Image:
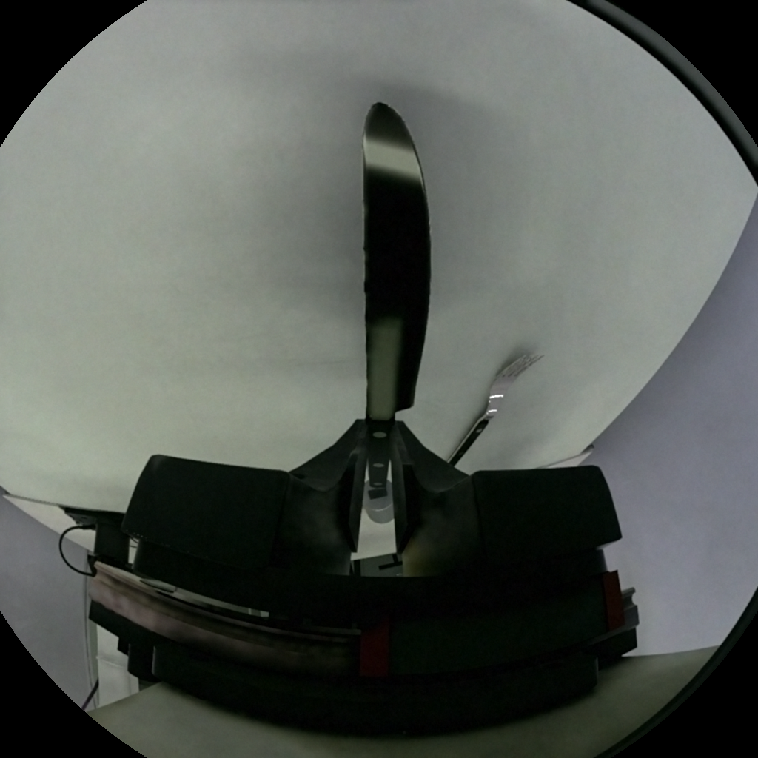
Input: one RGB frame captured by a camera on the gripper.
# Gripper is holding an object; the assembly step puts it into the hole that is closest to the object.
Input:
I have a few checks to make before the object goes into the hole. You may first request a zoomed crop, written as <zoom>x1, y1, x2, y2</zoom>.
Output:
<zoom>350, 410, 450, 510</zoom>
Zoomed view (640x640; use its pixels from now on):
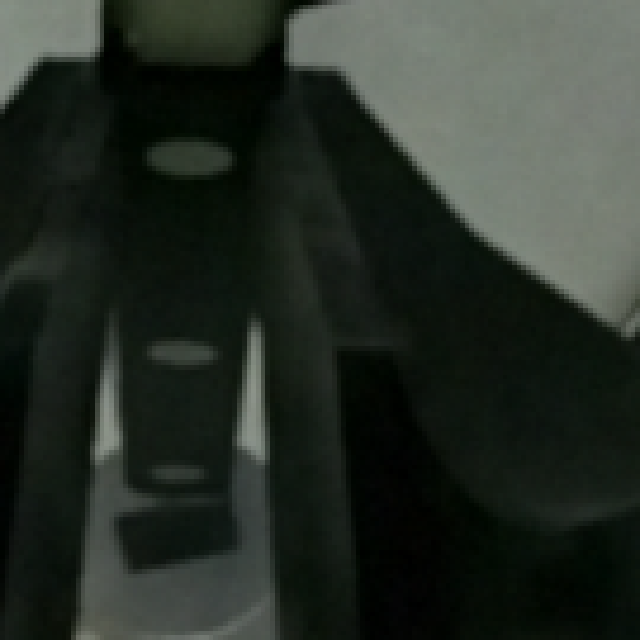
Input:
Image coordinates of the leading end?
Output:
(177, 478)
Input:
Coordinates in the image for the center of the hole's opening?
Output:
(177, 532)
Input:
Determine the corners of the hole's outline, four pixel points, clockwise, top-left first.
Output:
(107, 515), (231, 487), (247, 548), (121, 577)
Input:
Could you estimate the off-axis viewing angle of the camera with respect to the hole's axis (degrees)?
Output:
20°
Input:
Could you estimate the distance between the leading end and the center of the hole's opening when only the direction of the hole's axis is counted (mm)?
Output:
2 mm
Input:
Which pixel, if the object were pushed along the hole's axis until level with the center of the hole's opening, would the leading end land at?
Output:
(179, 484)
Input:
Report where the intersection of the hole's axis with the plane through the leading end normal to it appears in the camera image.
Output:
(175, 526)
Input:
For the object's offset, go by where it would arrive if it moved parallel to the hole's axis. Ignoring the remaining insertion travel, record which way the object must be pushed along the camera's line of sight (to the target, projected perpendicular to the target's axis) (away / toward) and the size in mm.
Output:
Toward, 6 mm
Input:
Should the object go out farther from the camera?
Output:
No
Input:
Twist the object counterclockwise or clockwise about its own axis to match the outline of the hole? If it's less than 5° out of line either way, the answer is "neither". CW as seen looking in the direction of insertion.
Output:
Counterclockwise
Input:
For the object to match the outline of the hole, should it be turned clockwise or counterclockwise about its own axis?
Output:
Counterclockwise
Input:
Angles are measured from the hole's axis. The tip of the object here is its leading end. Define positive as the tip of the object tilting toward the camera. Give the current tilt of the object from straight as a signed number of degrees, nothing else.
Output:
-8
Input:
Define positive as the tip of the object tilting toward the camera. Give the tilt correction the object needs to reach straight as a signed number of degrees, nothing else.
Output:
8
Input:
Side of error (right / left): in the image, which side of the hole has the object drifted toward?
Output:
Right
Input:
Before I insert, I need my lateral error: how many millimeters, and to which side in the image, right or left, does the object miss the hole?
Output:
2 mm, right
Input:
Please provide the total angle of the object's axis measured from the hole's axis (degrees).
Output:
9°
